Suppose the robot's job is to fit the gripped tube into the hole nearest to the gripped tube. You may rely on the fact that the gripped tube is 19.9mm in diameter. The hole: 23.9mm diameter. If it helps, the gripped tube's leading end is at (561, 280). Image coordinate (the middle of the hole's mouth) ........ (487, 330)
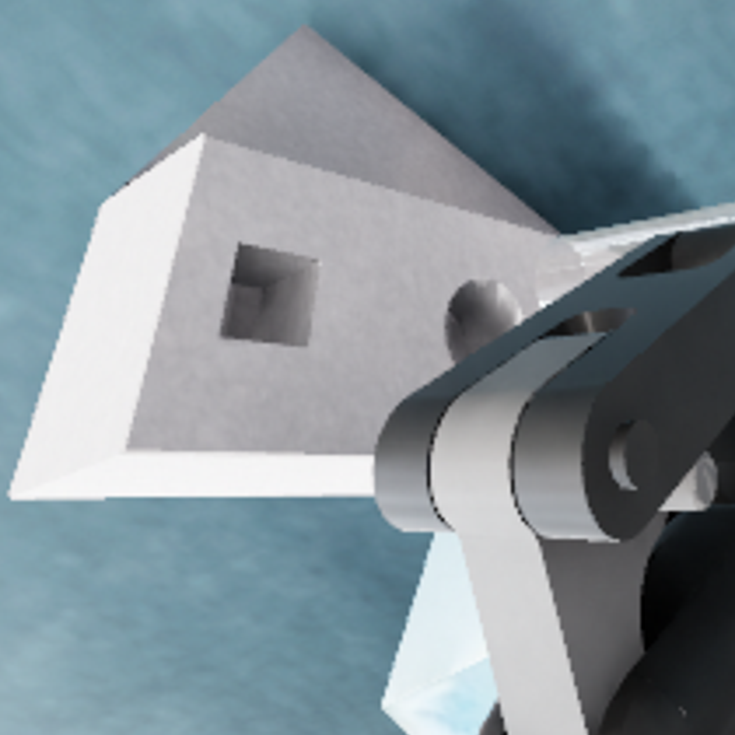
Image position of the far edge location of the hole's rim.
(522, 316)
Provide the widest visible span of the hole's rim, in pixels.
109
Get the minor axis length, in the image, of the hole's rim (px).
80
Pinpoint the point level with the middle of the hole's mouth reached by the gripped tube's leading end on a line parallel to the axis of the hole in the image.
(520, 296)
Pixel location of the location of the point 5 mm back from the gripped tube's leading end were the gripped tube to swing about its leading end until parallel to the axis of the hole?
(576, 274)
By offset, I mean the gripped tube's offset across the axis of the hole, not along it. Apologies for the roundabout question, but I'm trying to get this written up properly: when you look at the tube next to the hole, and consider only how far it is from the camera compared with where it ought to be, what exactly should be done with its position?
Move it closer to the camera
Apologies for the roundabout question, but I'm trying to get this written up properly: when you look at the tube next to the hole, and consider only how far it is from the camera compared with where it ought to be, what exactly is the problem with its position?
It's too far from the camera
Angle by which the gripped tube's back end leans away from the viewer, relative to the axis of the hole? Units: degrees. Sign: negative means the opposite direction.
3
